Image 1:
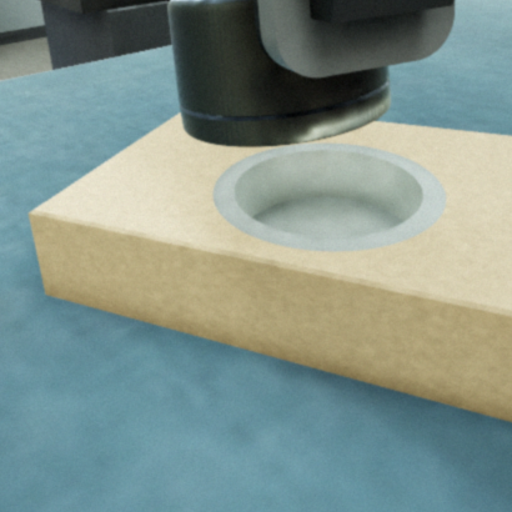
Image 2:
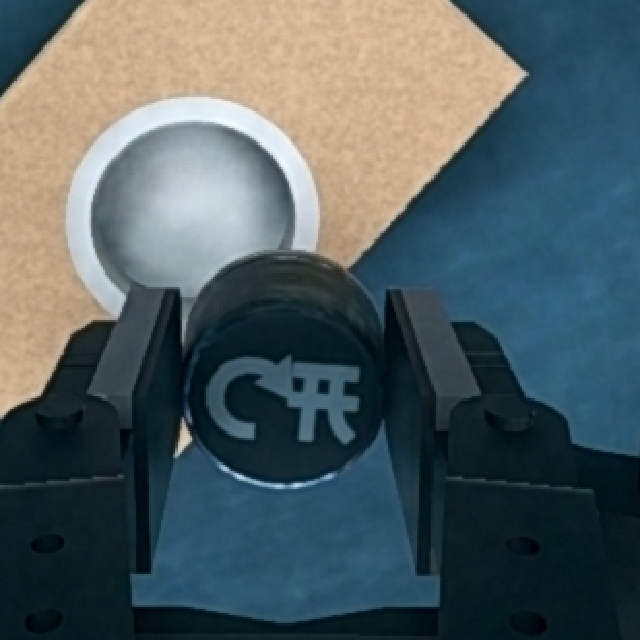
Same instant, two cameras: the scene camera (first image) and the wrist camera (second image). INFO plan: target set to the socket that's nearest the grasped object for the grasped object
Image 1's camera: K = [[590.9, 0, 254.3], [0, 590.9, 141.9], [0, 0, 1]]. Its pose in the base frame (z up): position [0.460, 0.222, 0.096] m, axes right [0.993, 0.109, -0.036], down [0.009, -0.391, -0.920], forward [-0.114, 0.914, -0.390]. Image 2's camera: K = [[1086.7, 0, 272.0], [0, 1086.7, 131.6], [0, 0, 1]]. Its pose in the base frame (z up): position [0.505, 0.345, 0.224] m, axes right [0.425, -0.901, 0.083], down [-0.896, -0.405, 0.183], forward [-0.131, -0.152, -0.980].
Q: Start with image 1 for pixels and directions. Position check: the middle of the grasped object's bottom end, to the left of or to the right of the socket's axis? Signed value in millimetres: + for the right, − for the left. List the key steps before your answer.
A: Leading end at [285, 112], socket at [326, 187]
Gap along the axis ≈ 21.7 mm
Pushed straight in, it lands at [288, 237]
Its miss has a component of 38.7 px to the left
Scale that way ≈ 5.7 px/mm
Offset = 38.7 / 5.7 = 6.8 mm
Answer: -6.8
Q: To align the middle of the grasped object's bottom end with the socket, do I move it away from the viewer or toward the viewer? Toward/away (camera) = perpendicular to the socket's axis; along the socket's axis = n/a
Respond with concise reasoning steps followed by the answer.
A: Image 1: leading end at [285, 112], socket at [326, 187]
Image 2: leading end at [283, 340], socket at [193, 221]
Let g be the gap along the axis, d the offset away from image 1's camera, and s the offset to the right in image 1
s ≈ -6.8 mm
In image 1 it looks 11.0 mm out along the axis: 0.89 g + 0.46 d + 0.02 s = 11.0
In image 2 it looks 13.0 mm across the axis (right is positive): -0.9 d + 0.43 s = 13.0
Solving: g = 21.7 mm, d = -17.7 mm
Answer: away
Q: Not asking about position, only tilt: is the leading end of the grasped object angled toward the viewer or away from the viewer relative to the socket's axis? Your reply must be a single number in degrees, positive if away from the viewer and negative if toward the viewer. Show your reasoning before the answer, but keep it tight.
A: If it were straight, the grasped object would be seen about 70° from end-on
It's seen about 74° from end-on
Its back end leans 74 - 70 = 4° away from the viewer, so its leading end points toward the viewer
Answer: -4
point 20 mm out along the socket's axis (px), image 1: [328, 86]
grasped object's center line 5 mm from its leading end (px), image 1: [281, 79]
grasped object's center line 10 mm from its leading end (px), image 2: [283, 370]
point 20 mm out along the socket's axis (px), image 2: [195, 256]
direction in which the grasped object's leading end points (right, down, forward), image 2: [0.02, -0.25, 0.97]
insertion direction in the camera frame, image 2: [-0.08, -0.18, 0.98]
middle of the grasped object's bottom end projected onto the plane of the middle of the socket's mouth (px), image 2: [272, 294]
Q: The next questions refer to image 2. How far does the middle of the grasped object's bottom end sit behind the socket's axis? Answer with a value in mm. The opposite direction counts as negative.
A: 15.2
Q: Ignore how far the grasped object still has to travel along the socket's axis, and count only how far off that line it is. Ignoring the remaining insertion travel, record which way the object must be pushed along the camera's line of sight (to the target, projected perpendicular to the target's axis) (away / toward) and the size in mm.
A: Toward, 15.2 mm
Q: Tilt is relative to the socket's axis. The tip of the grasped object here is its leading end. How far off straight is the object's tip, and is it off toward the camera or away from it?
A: 3°, toward the camera
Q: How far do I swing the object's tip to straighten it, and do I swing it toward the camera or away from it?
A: 3°, away from the camera
